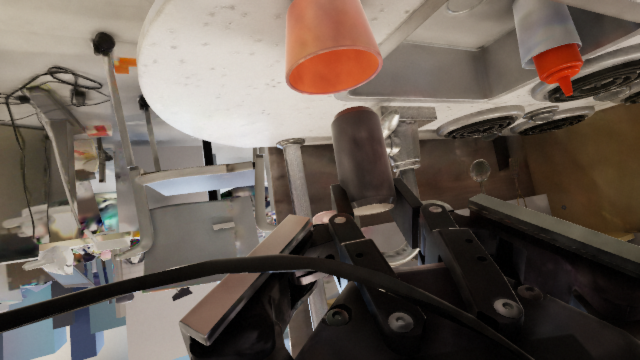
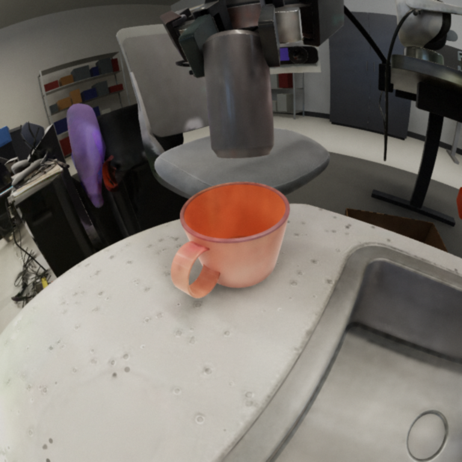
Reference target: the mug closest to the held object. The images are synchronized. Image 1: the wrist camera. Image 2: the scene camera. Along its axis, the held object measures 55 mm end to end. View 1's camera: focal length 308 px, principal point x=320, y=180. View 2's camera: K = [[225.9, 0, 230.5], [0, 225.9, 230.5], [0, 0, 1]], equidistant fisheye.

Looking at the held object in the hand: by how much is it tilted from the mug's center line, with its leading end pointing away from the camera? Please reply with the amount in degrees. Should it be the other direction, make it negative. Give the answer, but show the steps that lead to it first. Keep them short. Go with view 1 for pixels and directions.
If it were straight, the held object would be seen about 73° from end-on
It's seen about 61° from end-on
Its back end leans 73 - 61 = 12° closer to the camera, so its leading end points farther from the camera
Answer: +12

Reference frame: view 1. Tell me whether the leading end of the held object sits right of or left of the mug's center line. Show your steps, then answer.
Leading end at x=353, y=117, mug at x=334, y=74
Gap along the axis ≈ 27.3 mm
Pushed straight in, it lands at x=345, y=72
Its miss has a component of 11.8 px right
Scale that way ≈ 1.72 px/mm
Offset = 11.8 / 1.72 = 6.9 mm
Answer: Right
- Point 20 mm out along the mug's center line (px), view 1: x=339, y=107
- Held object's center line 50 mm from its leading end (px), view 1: x=369, y=201
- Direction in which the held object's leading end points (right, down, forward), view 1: [-0.13, -0.94, 0.32]
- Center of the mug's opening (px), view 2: x=234, y=205
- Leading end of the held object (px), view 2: x=243, y=154
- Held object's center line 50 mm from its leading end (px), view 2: x=235, y=48
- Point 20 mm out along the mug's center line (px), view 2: x=230, y=169
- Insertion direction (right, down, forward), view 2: [0.10, 0.79, 0.61]
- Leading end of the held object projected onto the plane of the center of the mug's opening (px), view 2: x=247, y=205
